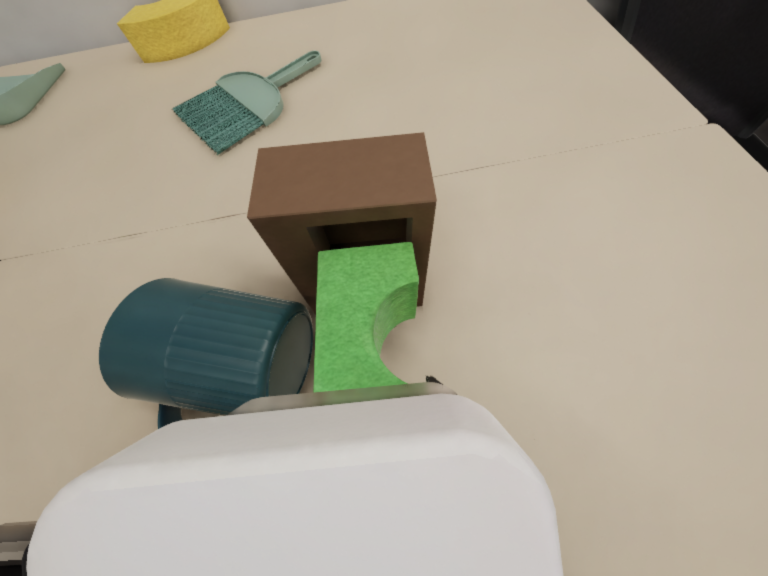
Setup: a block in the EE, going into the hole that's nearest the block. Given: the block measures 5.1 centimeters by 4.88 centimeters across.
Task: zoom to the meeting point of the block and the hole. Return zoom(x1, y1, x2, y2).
zoom(170, 170, 440, 440)
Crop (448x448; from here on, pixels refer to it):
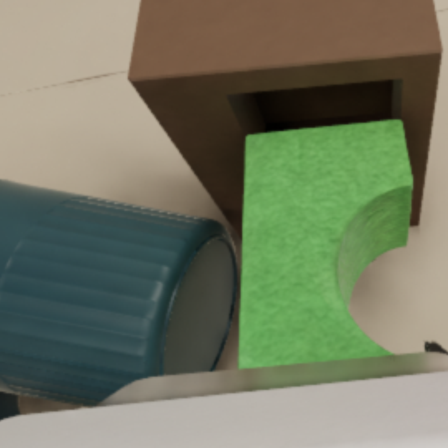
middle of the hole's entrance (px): (323, 133)
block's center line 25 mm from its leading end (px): (335, 228)
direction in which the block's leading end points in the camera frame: [-0.07, -0.88, 0.48]

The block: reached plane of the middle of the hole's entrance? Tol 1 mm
no
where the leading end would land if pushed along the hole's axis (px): (331, 156)

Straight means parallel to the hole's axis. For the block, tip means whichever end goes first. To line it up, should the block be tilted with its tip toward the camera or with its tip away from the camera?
Tilt it 2° with its tip toward the camera.

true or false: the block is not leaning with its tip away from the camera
false

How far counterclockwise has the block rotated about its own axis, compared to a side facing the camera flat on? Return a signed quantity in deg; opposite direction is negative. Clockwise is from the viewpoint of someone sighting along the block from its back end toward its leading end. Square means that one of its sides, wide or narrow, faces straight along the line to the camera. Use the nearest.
4

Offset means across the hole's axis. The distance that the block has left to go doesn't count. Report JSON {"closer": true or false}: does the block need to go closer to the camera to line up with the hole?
{"closer": true}

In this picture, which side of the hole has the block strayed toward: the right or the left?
It has strayed toward the right.

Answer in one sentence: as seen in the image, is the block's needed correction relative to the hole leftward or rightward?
Its needed correction is leftward.

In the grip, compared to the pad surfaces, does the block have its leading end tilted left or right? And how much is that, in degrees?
right, 1 degree
